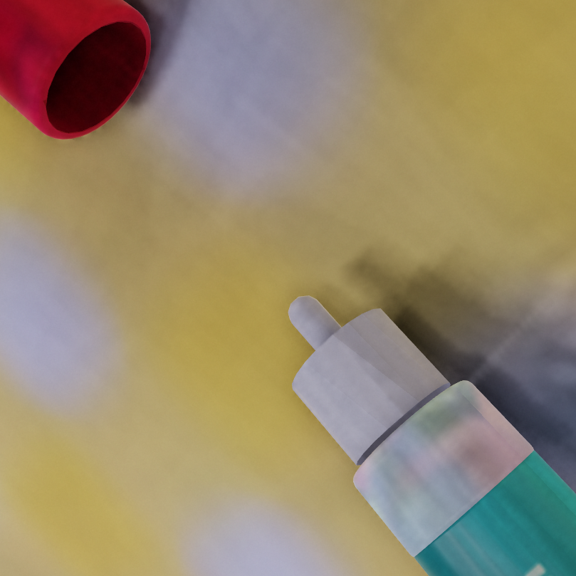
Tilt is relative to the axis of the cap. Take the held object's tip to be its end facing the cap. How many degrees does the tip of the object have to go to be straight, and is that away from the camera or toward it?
11°, toward the camera
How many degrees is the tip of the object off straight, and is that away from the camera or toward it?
11°, away from the camera
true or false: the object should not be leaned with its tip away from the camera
true
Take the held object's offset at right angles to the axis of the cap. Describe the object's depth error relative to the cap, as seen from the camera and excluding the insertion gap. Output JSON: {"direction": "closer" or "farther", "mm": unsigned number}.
{"direction": "farther", "mm": 4}
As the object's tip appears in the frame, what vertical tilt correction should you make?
Tip tilted down
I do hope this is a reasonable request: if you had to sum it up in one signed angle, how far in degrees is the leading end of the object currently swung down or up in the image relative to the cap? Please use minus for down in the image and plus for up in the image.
+9°
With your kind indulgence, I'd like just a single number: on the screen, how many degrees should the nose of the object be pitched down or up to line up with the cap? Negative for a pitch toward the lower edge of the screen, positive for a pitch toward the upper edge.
-9°
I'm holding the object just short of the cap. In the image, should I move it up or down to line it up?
up
